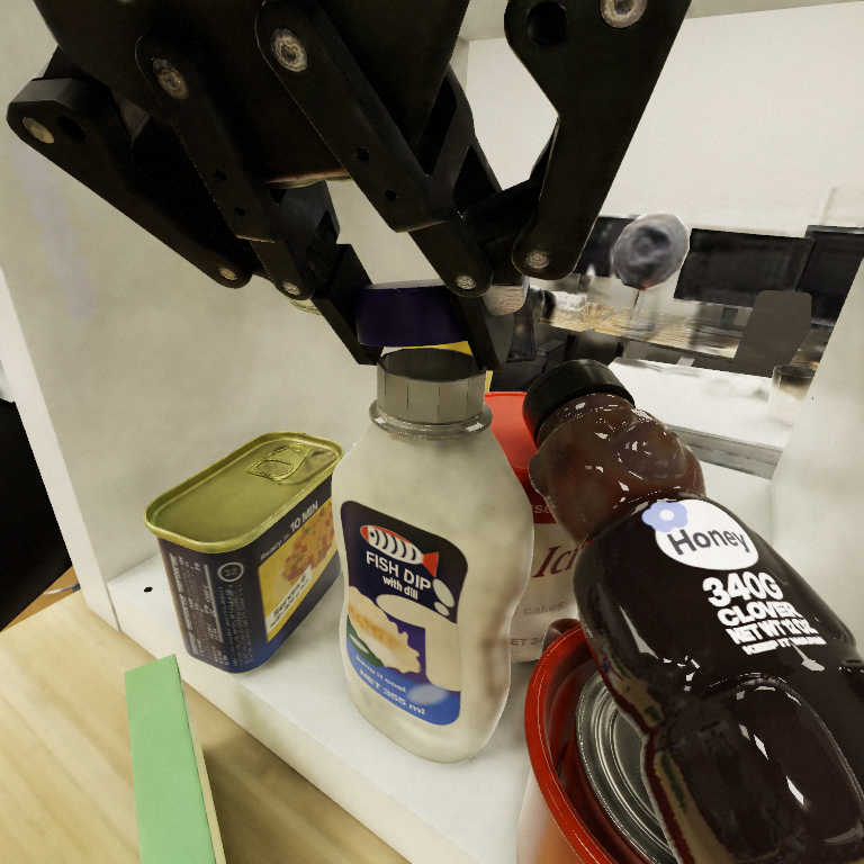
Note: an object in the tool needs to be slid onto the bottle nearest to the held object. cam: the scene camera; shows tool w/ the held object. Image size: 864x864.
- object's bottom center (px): (421, 337)
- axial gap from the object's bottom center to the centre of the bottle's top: 6.2 mm
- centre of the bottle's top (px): (433, 362)
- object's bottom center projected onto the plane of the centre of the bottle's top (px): (420, 355)
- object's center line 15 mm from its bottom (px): (418, 289)

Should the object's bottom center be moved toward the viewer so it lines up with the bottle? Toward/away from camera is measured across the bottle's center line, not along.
yes

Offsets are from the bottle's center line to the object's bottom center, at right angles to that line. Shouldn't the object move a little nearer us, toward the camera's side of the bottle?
Yes

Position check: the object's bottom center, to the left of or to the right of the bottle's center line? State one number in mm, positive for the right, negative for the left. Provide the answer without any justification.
-4.3

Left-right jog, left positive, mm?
-4.3 mm

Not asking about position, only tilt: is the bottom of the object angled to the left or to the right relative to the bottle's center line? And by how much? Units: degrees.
right, 6°

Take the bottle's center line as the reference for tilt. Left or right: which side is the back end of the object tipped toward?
Left
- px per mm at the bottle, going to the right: 3.1

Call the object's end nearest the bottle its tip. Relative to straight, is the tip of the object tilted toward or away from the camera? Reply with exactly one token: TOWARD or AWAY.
TOWARD

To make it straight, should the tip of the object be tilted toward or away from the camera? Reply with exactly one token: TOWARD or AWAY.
AWAY
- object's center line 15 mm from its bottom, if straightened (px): (423, 289)
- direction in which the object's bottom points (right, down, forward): [0.05, 0.94, 0.34]
